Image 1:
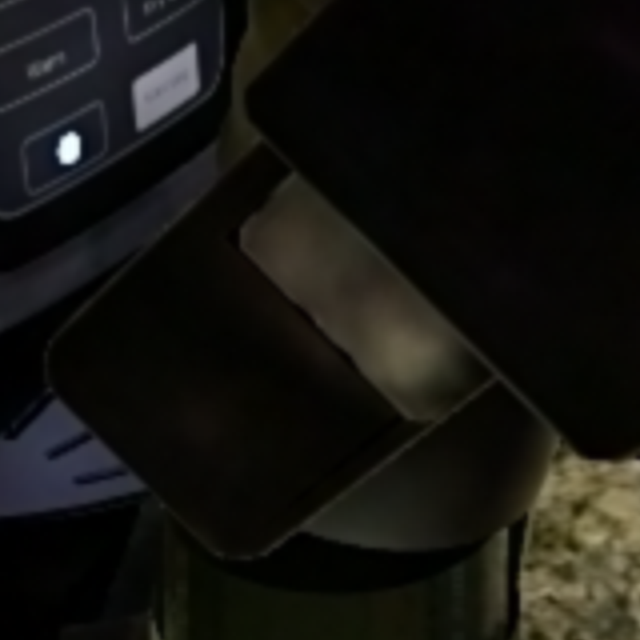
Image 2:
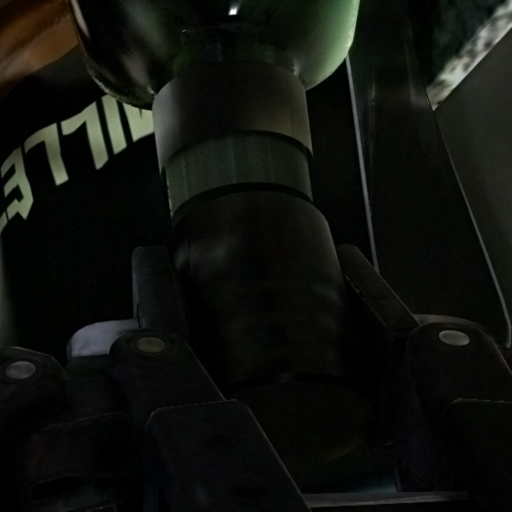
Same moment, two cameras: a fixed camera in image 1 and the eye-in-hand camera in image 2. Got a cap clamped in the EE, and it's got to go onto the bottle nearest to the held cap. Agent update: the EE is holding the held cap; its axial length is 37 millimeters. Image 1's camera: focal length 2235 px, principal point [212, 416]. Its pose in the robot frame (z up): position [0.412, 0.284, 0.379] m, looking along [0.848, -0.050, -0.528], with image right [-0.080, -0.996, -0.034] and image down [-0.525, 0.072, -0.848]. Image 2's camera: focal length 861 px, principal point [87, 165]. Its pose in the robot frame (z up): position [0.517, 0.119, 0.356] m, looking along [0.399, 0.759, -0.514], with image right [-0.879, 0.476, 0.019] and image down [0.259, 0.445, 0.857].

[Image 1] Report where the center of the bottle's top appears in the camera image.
[333, 491]
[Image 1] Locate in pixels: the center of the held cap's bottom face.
[356, 418]
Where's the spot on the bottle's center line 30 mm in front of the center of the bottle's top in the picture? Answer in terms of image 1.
[331, 150]
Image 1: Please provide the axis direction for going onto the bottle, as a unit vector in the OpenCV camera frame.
[0.03, 0.85, 0.53]
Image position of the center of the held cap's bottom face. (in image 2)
[247, 246]
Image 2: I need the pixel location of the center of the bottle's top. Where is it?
[242, 217]
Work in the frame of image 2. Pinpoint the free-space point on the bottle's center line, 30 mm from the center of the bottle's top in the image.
[261, 368]
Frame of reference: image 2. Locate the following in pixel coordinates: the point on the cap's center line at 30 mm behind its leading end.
[273, 388]
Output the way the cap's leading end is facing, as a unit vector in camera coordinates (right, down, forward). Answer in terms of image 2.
[-0.01, -0.71, 0.71]
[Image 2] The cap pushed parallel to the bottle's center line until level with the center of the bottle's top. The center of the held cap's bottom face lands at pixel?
[242, 212]
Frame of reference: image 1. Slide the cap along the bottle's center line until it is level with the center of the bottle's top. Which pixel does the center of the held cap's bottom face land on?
[356, 495]
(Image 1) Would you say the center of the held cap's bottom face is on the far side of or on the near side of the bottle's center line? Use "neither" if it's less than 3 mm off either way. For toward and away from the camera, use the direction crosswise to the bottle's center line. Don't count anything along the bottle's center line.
neither
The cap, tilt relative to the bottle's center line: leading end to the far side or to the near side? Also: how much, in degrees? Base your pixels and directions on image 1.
far side, 5°
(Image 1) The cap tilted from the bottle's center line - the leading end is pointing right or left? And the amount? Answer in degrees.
left, 13°
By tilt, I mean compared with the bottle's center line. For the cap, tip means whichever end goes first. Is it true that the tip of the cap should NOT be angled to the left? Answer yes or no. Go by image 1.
yes
